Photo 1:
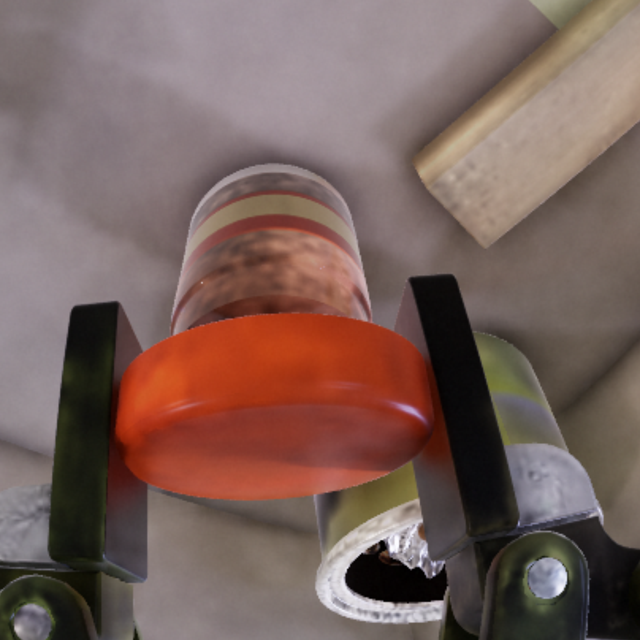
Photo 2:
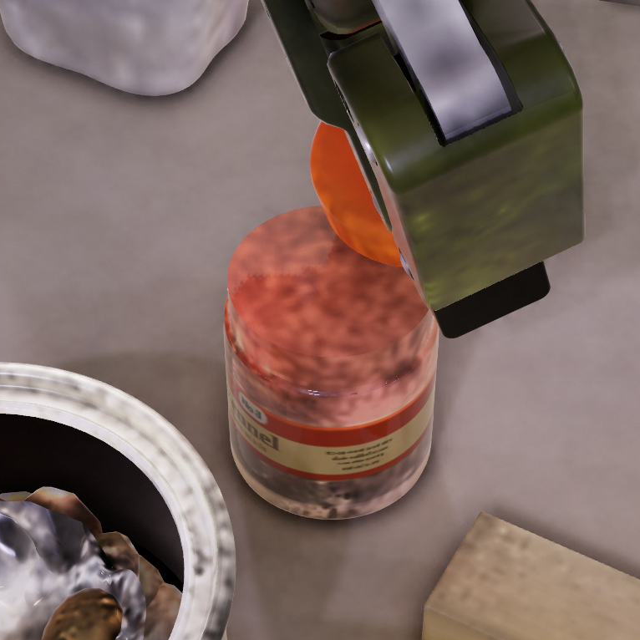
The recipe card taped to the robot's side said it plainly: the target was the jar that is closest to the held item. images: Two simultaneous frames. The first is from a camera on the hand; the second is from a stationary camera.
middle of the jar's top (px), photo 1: (271, 375)
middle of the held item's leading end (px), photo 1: (272, 393)
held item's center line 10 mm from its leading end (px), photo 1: (277, 460)
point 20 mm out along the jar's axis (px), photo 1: (275, 461)
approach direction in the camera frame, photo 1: [-0.01, -0.60, 0.80]
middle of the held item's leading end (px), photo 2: (436, 174)
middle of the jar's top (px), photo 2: (332, 277)
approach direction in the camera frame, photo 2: [-0.04, 0.63, 0.78]
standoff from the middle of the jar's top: 22.1 mm
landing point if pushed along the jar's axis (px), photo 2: (430, 256)
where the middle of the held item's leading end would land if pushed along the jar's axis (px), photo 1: (267, 295)

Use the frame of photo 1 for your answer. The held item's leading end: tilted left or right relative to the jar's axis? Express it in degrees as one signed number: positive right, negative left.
-1.1

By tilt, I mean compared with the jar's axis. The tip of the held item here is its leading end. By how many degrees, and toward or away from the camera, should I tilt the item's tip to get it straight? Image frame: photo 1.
16.8 degrees, away from the camera.

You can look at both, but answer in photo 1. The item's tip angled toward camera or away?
toward

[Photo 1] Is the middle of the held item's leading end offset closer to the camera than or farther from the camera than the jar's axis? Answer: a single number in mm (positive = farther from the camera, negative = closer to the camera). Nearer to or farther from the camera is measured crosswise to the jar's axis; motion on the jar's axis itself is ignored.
-19.9

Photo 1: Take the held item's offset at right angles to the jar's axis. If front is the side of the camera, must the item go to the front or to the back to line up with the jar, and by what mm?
To the back, 19.9 mm.

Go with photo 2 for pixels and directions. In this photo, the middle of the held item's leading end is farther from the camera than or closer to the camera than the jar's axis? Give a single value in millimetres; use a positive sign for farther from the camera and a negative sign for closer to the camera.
6.7

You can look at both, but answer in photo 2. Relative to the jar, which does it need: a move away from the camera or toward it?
toward
